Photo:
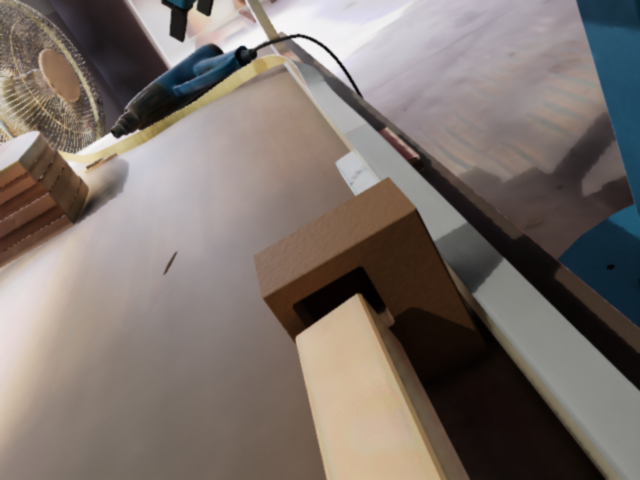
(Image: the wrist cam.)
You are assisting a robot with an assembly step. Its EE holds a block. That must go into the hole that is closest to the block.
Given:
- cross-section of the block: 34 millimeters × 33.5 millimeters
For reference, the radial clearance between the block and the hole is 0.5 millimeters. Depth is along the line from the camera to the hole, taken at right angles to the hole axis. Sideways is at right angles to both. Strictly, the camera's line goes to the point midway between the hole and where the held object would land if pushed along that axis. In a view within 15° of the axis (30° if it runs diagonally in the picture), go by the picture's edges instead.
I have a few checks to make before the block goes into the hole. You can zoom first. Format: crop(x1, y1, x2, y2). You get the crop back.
crop(150, 150, 480, 480)
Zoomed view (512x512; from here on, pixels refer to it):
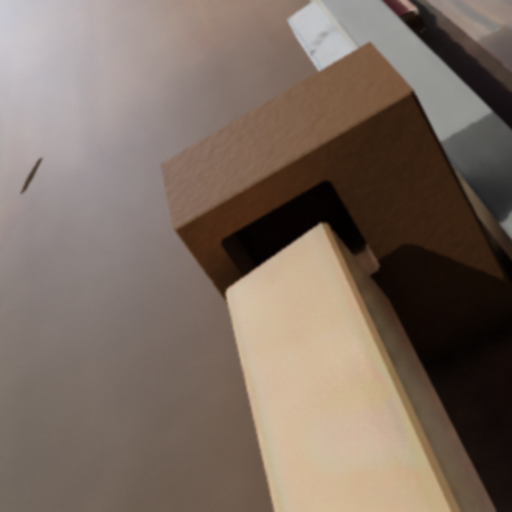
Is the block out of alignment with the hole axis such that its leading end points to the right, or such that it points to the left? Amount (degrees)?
right, 1°
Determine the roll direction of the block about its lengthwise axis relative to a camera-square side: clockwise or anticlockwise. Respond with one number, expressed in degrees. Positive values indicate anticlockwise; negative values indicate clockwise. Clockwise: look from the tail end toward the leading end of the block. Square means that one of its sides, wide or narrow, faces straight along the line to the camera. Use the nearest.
+17
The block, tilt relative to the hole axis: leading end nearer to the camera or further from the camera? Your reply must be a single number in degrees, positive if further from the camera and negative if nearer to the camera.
+2
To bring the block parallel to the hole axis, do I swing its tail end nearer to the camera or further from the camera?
further
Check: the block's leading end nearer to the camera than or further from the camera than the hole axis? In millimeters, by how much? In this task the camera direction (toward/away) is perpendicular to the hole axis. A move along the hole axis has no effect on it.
further, 6 mm
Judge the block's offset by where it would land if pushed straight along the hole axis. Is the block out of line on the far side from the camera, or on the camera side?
On the far side from the camera, 6 mm.
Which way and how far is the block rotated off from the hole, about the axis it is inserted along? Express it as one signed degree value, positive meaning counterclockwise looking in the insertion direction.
+7°
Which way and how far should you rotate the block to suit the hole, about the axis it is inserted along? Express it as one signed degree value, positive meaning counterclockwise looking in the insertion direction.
-7°
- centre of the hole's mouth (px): (302, 255)
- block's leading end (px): (308, 295)
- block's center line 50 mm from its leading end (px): (353, 416)
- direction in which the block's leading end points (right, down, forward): [-0.16, -0.40, 0.90]
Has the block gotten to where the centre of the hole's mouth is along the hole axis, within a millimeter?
no
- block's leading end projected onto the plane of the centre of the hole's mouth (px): (300, 276)
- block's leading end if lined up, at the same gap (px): (310, 273)
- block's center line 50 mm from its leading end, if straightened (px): (359, 419)
